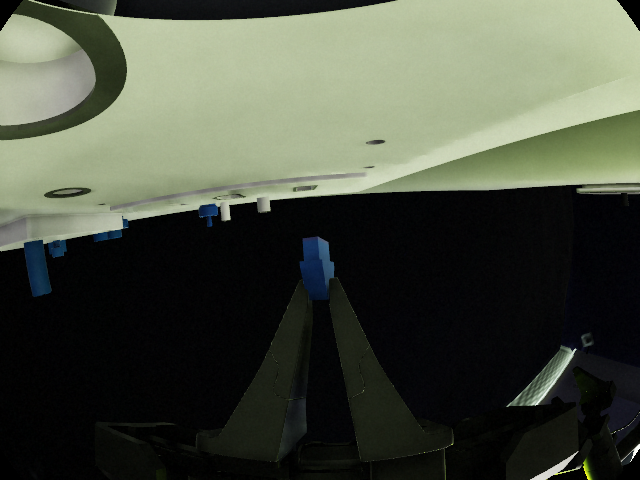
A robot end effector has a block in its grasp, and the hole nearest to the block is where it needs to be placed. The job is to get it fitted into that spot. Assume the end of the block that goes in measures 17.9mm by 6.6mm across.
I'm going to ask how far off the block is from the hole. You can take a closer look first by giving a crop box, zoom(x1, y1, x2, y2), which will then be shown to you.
zoom(190, 150, 380, 340)
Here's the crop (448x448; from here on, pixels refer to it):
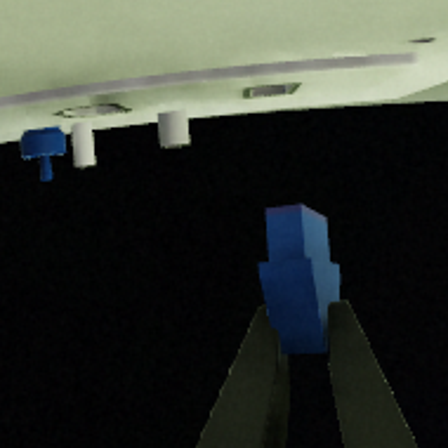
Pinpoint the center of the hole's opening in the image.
(270, 91)
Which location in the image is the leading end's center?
(297, 213)
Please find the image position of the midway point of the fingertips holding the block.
(310, 308)
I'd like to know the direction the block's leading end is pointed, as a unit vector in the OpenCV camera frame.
[-0.08, -0.98, 0.16]
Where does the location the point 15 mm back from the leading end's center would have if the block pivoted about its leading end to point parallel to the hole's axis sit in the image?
(305, 291)
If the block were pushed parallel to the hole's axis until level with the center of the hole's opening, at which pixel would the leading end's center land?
(284, 83)
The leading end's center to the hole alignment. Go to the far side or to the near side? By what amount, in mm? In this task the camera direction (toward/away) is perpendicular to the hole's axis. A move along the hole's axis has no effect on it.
Unclear from this view: probably between 9.0 mm to the far side and 30.0 mm to the far side. I'd look again from closer, or from another side.
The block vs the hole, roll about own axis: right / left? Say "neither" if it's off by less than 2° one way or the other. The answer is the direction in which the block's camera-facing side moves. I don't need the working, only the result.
Left
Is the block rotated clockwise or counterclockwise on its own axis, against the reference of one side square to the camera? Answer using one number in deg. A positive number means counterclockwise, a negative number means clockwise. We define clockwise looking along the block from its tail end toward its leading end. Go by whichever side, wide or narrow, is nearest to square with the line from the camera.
16.0
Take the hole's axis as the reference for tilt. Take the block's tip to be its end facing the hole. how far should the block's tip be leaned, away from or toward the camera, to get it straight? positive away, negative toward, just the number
-15.2°
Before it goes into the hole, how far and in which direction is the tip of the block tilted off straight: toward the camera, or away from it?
15.2° away from the camera
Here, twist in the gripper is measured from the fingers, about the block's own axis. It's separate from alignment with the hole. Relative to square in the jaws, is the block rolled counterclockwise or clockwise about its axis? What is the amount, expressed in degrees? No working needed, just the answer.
11.8° counterclockwise
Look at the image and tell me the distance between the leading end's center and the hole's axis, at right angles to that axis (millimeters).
12.4
